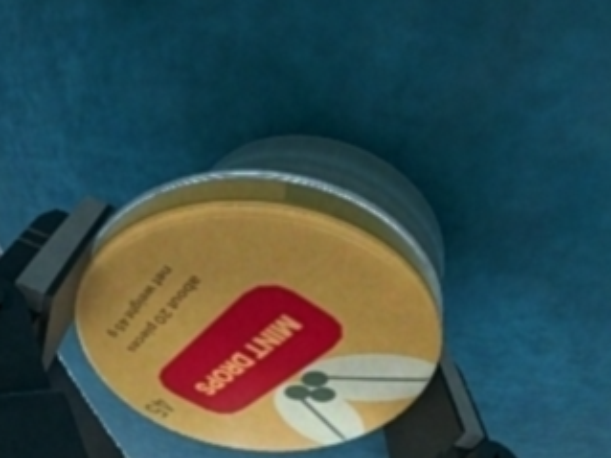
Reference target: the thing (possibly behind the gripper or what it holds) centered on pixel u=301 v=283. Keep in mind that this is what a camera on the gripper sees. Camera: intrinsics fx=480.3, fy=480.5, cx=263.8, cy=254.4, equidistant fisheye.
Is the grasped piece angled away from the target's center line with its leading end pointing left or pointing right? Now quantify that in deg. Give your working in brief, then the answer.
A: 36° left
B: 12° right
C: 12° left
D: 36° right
Leading end at x=257, y=331
10 mm back along its center line: x=252, y=368
If it were straight, that would be at x=241, y=369
The difference has a component of 10.0 px right
At about 5.01 px/mm, that's 10.0 / 5.01 = 2.0 mm
Its back end leans asin(2.0 / 10) = 12° that way, so its leading end points left
Final answer: C

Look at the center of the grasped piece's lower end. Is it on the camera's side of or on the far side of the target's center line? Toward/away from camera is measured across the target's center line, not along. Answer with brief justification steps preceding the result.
Leading end at x=257, y=331, target at x=301, y=283
Gap along the axis ≈ 26.8 mm
Pushed straight on, it lands at x=291, y=250
Its miss has a component of 27.6 px towards the camera
Scale that way ≈ 2.7 px/mm
Offset = 27.6 / 2.7 = 10.2 mm
Final answer: camera's side

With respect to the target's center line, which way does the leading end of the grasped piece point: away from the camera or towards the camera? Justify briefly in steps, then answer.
If it were straight, the grasped piece would be seen about 55° from end-on
It's seen about 48° from end-on
Its back end leans 55 - 48 = 7° towards the camera, so its leading end points away from the camera
Final answer: away

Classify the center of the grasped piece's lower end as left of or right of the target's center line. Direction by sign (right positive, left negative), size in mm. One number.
-5.6
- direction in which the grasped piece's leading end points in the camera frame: [0.08, -0.62, 0.78]
